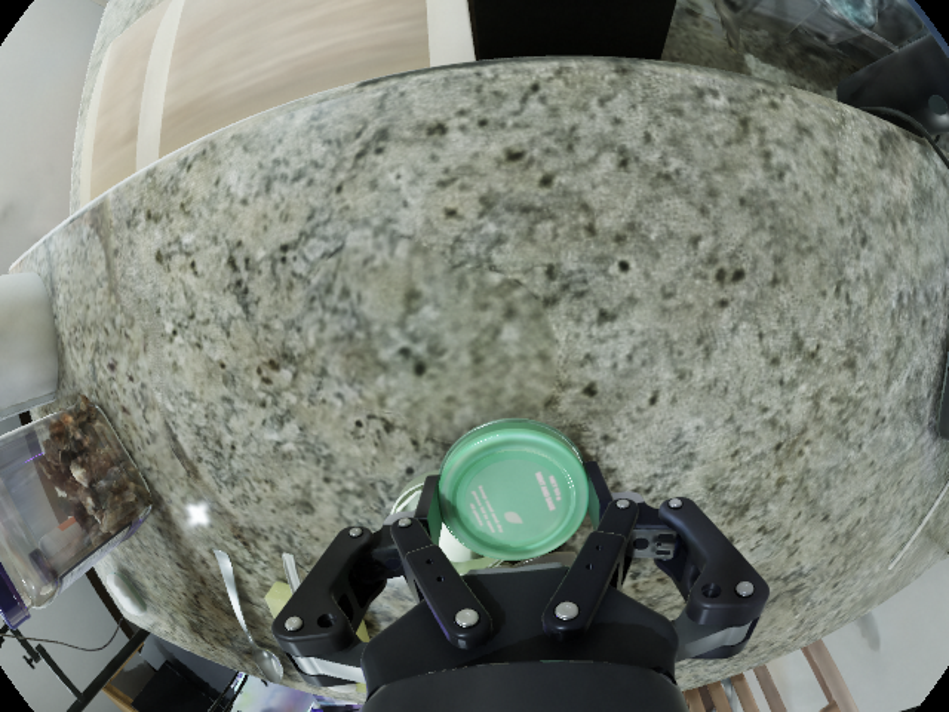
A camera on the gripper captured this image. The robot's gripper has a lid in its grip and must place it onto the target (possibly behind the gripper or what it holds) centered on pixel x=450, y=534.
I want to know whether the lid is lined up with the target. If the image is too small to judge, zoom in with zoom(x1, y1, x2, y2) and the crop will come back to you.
zoom(390, 280, 760, 650)
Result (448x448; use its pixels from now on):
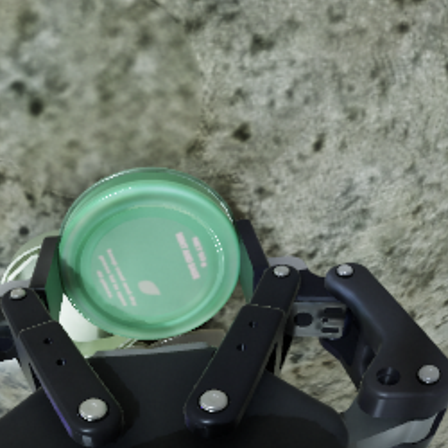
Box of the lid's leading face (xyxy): [58, 166, 239, 322]
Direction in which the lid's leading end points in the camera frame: [0.07, -0.18, 0.98]
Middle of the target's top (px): (73, 308)
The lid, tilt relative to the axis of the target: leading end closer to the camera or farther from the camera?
Farther
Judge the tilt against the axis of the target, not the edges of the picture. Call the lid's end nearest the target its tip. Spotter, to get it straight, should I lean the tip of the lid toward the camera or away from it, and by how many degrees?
Toward the camera, 2°
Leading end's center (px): (148, 251)
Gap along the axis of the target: 3.1 mm
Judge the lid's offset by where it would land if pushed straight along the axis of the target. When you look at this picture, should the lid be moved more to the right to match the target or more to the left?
left
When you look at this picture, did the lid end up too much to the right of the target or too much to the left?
right
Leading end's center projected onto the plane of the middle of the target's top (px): (148, 247)
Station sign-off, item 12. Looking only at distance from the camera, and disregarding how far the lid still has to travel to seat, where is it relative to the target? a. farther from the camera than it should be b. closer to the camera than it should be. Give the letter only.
b
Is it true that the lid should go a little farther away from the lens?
Yes
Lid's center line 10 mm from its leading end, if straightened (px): (149, 265)
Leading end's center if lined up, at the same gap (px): (72, 312)
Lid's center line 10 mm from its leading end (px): (149, 264)
